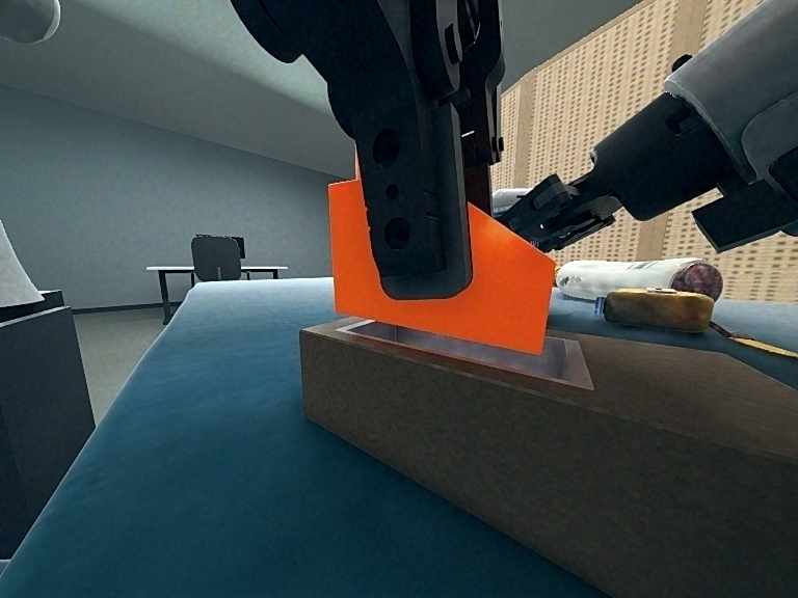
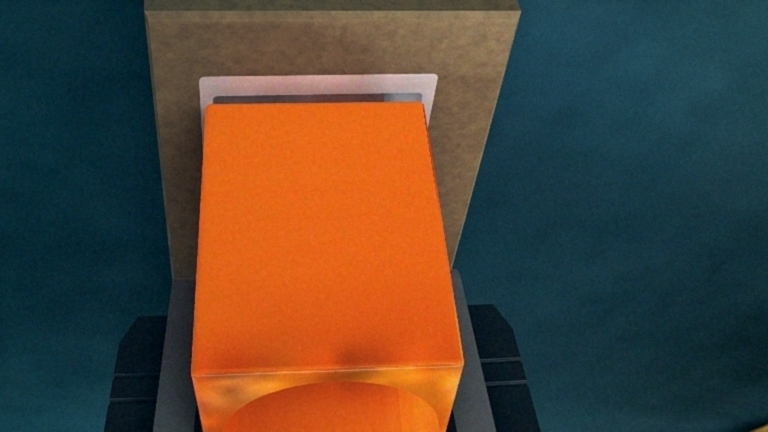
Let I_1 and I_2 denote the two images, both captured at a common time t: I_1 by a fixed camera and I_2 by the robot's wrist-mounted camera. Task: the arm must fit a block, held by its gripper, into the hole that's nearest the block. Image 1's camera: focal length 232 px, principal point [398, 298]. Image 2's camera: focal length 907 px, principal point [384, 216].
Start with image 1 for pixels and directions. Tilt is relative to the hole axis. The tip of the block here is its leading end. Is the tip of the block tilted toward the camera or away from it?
away
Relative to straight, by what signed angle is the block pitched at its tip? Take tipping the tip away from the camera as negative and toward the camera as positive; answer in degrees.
-4°
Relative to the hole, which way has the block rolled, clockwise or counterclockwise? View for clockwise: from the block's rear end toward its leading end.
Counterclockwise
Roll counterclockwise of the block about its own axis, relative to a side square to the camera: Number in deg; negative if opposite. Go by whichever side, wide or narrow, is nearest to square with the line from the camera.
-21
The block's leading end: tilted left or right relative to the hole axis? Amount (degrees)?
1 degree left
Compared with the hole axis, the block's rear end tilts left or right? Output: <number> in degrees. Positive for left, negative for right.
-1
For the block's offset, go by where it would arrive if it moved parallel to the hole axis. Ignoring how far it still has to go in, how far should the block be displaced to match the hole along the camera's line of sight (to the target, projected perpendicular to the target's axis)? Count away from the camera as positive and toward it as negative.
-2.1 mm
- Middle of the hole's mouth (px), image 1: [448, 335]
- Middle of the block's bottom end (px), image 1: [433, 316]
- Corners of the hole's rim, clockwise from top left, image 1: [345, 330], [395, 314], [564, 340], [570, 381]
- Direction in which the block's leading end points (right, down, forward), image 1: [-0.01, 0.97, 0.23]
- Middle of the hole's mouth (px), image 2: [309, 233]
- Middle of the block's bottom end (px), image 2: [314, 238]
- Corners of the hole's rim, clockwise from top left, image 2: [212, 96], [423, 92], [378, 331], [222, 341]
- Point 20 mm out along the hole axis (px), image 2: [322, 332]
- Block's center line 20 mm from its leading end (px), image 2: [319, 346]
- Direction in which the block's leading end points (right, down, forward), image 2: [-0.08, -0.78, 0.62]
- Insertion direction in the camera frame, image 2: [-0.15, -0.75, 0.64]
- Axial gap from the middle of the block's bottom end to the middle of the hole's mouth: 5.5 mm
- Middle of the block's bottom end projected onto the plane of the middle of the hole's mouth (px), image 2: [311, 212]
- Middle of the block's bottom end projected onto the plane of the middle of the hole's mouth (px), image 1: [433, 332]
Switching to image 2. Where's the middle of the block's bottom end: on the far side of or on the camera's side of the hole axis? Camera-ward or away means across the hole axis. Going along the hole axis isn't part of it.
Camera's side
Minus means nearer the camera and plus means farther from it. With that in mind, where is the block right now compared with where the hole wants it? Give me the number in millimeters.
-5.4 mm
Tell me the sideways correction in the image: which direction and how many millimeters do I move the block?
Left, 0.8 mm
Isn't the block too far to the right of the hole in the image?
Yes
